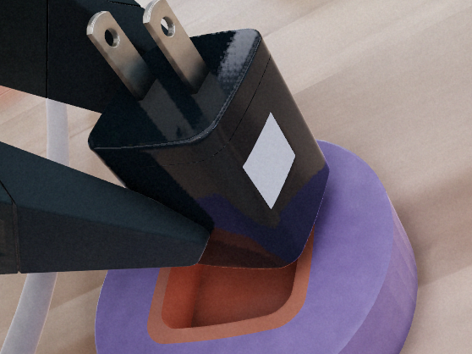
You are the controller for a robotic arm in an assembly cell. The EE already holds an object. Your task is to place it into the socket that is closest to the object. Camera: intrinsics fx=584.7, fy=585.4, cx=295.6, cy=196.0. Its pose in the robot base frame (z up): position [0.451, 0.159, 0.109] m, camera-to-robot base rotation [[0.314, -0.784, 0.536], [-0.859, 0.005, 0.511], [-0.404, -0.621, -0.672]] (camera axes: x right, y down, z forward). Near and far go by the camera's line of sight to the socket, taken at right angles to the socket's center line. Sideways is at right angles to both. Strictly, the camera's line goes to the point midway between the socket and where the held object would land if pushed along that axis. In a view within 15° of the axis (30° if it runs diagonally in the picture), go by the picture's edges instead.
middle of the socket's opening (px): (232, 256)
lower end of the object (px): (260, 211)
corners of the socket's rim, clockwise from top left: (186, 212), (305, 185), (291, 314), (153, 333)
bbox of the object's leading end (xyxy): [180, 158, 338, 273]
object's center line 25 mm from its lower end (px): (207, 135)
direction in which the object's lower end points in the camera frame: [0.38, 0.63, 0.68]
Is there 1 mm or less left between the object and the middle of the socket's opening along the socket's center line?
no
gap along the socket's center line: 5 mm
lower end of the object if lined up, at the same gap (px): (221, 244)
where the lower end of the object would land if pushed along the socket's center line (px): (269, 224)
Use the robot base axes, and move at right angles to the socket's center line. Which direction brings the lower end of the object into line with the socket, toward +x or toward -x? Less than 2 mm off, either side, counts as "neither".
-x
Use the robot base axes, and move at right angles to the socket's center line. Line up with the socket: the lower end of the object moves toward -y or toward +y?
+y
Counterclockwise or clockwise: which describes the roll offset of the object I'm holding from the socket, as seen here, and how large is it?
Clockwise, 13.2°.
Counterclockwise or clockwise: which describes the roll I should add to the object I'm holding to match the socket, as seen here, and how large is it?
Counterclockwise, 13.2°.
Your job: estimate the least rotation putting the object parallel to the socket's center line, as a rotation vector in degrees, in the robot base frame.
[-1, 0, 0]
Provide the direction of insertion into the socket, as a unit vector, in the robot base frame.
[0.00, 0.00, -1.00]
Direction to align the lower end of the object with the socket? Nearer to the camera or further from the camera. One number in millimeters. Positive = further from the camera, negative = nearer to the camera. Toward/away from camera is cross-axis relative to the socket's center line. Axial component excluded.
-1
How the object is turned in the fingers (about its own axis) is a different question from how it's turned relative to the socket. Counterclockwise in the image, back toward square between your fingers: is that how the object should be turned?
Yes
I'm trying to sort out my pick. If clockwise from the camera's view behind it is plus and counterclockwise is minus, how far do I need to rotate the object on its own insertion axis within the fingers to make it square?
-5.6°
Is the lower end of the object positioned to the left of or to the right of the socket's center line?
right
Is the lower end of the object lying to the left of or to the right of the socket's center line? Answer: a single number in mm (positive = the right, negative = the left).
11
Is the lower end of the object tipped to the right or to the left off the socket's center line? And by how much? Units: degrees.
1.1° left
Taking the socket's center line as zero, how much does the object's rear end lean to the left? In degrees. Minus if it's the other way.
-1.1
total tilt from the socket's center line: 1.4°
